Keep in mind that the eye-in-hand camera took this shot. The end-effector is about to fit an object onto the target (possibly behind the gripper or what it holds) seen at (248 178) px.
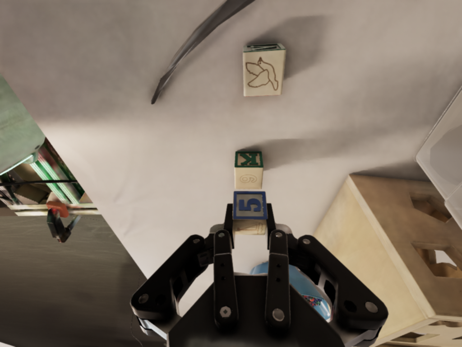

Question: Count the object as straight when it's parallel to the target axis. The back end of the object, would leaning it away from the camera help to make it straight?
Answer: No
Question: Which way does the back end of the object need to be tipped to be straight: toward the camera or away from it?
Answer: The back end needs to be tipped toward the camera.
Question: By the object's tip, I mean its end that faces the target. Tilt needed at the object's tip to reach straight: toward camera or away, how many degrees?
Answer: Away, 10°
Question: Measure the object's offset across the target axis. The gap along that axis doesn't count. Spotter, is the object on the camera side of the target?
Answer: No
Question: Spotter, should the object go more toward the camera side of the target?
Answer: Yes
